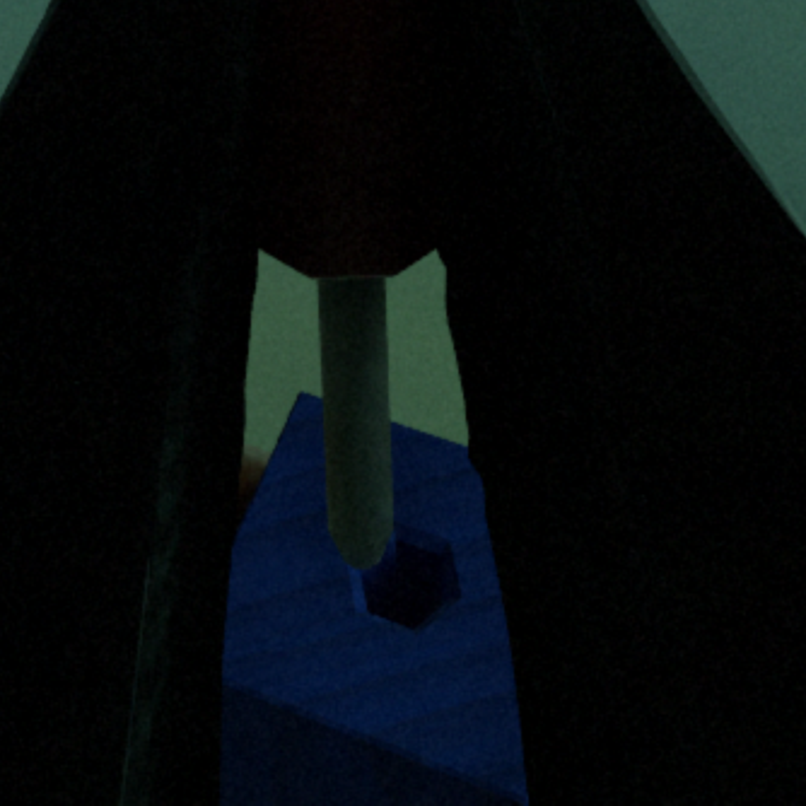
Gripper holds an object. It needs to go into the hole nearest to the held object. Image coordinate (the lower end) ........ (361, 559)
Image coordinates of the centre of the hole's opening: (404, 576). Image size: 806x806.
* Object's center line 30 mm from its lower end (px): (345, 130)
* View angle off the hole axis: 30.7°
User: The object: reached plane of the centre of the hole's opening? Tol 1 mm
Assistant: No
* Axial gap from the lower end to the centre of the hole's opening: 13.0 mm
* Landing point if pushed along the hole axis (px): (370, 673)
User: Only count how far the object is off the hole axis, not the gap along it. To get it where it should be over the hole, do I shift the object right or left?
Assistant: right
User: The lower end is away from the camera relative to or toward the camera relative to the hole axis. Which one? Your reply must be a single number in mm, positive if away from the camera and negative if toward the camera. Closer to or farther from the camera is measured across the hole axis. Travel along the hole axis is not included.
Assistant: -6.5
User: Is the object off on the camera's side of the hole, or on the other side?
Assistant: the camera's side
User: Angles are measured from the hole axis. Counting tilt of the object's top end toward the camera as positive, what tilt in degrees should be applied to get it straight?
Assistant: 16.9°
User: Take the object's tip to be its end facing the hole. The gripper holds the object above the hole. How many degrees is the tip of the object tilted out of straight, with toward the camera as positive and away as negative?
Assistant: +16.9°
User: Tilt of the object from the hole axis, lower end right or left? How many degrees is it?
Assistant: Left, 1.4°
